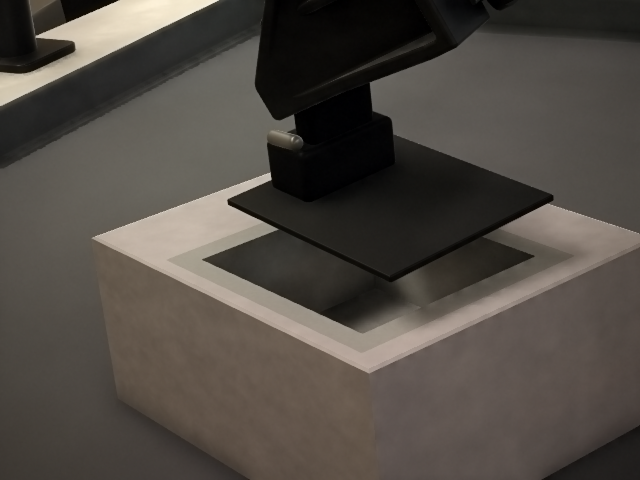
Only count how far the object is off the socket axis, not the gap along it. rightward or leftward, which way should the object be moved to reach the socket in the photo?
leftward

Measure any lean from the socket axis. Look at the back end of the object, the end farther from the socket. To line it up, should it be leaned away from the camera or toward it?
Away

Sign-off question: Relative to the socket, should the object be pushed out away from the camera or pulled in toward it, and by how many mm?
In toward the camera, 2.6 mm

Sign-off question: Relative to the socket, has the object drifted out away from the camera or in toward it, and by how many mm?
Out away from the camera, 2.6 mm
